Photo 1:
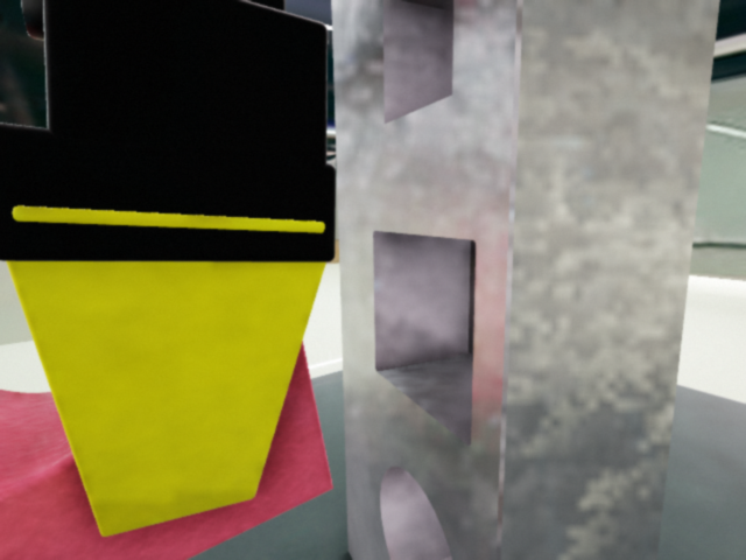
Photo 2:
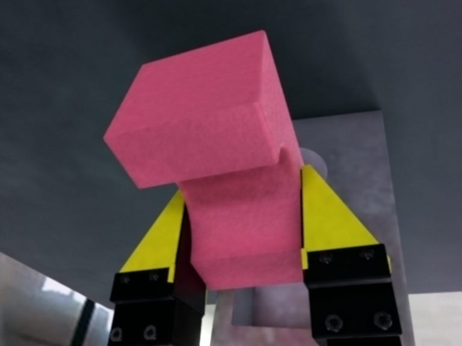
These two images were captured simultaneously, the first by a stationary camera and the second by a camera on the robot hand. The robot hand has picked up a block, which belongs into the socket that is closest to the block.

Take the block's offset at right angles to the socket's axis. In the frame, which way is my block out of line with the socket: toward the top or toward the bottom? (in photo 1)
bottom

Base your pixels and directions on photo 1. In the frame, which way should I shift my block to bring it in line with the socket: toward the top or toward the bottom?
top

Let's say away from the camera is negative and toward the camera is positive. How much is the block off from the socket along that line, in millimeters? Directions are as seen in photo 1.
+0.8 mm

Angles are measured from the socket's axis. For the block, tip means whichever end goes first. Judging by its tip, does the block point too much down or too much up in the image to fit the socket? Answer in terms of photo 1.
up

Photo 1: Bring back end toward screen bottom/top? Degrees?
Toward screen top, 8°

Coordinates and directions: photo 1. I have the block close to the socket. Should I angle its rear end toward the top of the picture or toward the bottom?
Top
